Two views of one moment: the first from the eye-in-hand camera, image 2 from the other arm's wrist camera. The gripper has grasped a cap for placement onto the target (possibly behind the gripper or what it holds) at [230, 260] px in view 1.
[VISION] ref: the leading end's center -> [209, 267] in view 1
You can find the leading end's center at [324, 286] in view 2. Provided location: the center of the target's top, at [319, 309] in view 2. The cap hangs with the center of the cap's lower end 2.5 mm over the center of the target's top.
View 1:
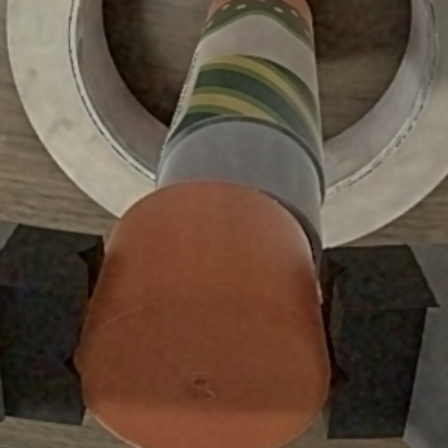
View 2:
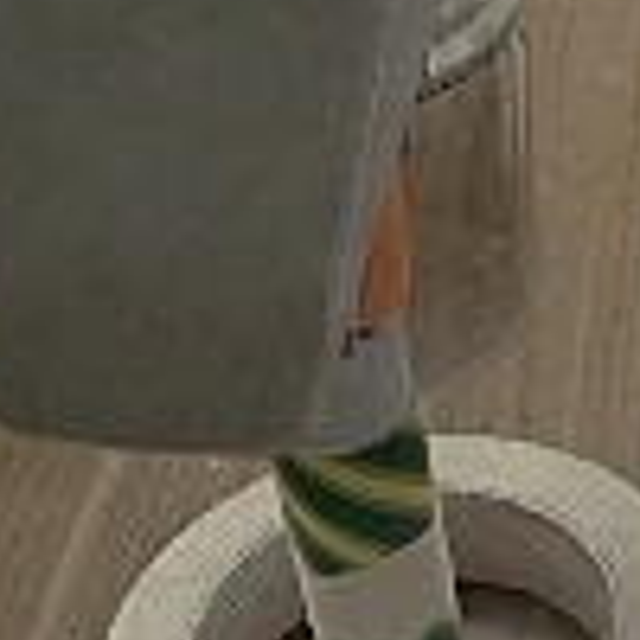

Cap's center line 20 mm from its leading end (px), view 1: [202, 362]
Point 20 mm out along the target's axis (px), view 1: [217, 363]
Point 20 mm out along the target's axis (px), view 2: [298, 202]
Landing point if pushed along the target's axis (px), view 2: [326, 299]
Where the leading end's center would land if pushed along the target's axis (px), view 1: [210, 255]
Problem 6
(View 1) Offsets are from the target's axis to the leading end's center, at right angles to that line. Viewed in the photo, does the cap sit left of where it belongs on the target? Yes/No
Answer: Yes
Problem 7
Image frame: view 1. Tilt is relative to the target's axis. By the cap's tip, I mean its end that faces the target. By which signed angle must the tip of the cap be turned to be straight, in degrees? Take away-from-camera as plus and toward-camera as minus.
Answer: -6°
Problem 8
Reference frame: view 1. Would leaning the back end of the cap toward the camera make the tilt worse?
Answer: Yes
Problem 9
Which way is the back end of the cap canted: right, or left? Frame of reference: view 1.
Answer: It's canted right.
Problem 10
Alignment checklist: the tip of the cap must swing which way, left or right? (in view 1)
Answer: right
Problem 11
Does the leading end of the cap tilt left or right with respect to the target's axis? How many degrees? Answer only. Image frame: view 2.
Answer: Left, 4 degrees
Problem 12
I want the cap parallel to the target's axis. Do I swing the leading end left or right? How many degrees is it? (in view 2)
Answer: Right, 4 degrees
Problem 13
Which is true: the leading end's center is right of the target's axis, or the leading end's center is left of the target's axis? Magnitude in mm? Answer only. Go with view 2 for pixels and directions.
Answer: Right, 1.4 mm
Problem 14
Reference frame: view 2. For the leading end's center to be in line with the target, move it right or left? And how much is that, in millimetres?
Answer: Left, 1.4 mm
